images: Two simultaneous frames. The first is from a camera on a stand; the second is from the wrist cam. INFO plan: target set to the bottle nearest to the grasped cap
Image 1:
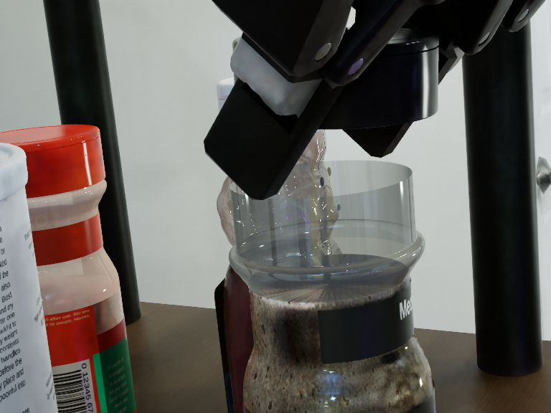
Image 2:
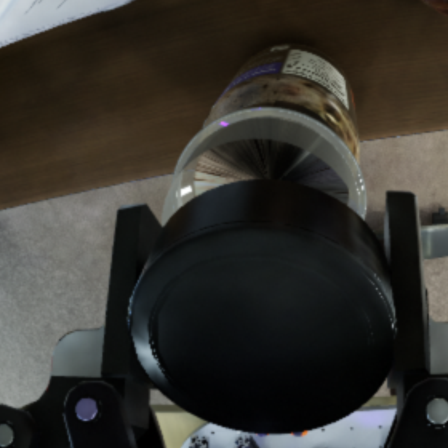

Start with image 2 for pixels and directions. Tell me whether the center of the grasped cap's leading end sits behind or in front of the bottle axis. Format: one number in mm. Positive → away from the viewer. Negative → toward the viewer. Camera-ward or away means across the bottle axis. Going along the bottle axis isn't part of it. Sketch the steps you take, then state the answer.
Image 2: leading end at (268, 288), bottle at (267, 205)
Image 1: leading end at (335, 111), bottle at (325, 241)
Let g be the gap along the axis, d the offset away from image 2's camera, and s the offset to the right in image 2
s ≈ 4.3 mm
In image 2 it looks 17.1 mm out along the axis: 0.42 g + 0.91 d - 0.03 s = 17.1
In image 1 it looks 33.3 mm out along the axis: 0.97 g - 0.2 d + 0.17 s = 33.3
Solving: g = 34.2 mm, d = 3.1 mm
So: +3.1
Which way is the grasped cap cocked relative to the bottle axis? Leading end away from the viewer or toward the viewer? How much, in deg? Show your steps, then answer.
Leading end at (268, 288)
10 mm back along its center line: (264, 317)
If it were straight, that would be at (263, 314)
The difference has a component of 2.8 px away from the viewer
At about 4.08 px/mm, that's 2.8 / 4.08 = 0.7 mm
Its back end leans asin(0.7 / 10) = 4° that way, so its leading end points toward the viewer
So: Toward, 4°
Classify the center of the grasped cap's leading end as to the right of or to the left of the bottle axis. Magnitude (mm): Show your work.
Leading end at (268, 288), bottle at (267, 205)
Gap along the axis ≈ 34.3 mm
Pushed straight on, it lands at (281, 219)
Its miss has a component of 16.5 px to the right
Scale that way ≈ 3.82 px/mm
Offset = 16.5 / 3.82 = 4.3 mm
So: Right, 4.3 mm
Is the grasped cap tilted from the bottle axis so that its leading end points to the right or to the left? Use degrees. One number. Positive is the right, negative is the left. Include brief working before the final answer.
Leading end at (268, 288)
10 mm back along its center line: (264, 317)
If it were straight, that would be at (263, 314)
The difference has a component of 1.0 px to the right
At about 5.0 px/mm, that's 1.0 / 5.0 = 0.2 mm
Its back end leans asin(0.2 / 10) = 1° that way, so its leading end points to the left
So: -1
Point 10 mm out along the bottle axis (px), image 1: (322, 204)
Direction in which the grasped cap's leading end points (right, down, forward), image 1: [0.03, 0.97, 0.26]
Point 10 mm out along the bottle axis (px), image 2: (263, 222)
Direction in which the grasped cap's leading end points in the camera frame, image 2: [0.10, -0.58, 0.81]
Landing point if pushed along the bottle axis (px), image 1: (345, 239)
